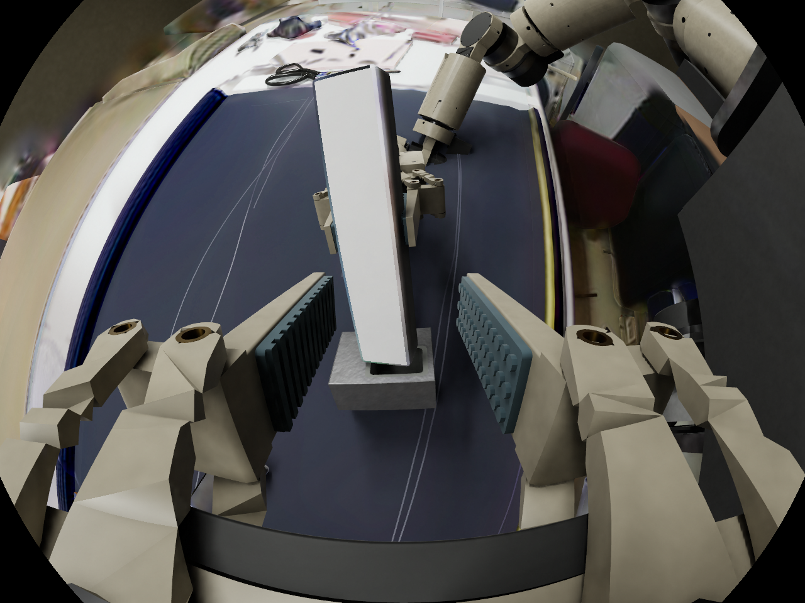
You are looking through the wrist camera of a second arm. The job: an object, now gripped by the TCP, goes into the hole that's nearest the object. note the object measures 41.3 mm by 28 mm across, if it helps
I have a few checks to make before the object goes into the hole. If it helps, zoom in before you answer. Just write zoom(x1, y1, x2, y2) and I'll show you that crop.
zoom(290, 140, 550, 400)
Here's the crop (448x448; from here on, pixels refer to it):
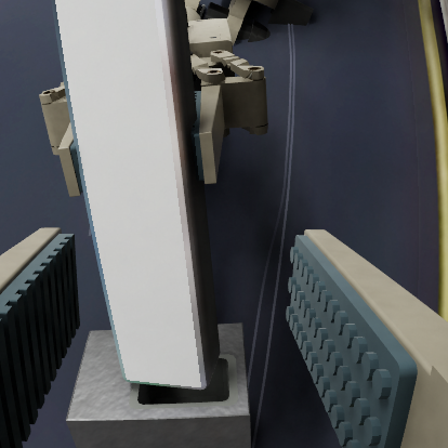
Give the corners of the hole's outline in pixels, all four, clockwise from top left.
[142, 361], [227, 357], [229, 401], [136, 404]
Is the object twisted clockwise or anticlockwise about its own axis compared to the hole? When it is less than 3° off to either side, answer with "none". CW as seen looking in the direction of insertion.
clockwise
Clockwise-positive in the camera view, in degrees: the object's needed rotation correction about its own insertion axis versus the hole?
-13°
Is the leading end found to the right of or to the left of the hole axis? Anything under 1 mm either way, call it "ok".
left
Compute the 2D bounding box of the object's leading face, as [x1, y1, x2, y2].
[124, 349, 219, 392]
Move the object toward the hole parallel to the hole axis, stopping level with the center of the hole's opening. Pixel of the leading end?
[173, 375]
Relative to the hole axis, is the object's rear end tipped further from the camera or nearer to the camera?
further
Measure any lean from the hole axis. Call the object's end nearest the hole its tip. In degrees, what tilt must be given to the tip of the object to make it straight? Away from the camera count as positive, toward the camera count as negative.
+5°
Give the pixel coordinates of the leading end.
[172, 369]
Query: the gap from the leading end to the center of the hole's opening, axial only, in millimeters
4.2
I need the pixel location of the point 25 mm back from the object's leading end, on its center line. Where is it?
[165, 325]
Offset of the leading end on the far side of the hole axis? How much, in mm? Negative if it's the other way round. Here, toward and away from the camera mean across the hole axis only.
4.3
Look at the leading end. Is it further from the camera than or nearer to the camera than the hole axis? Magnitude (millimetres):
4.3 mm further
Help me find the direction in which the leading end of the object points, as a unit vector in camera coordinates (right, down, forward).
[0.10, 0.87, 0.48]
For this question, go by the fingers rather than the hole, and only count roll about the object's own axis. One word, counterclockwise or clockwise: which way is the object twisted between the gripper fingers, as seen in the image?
clockwise
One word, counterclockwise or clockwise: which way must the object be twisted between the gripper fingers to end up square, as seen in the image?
counterclockwise
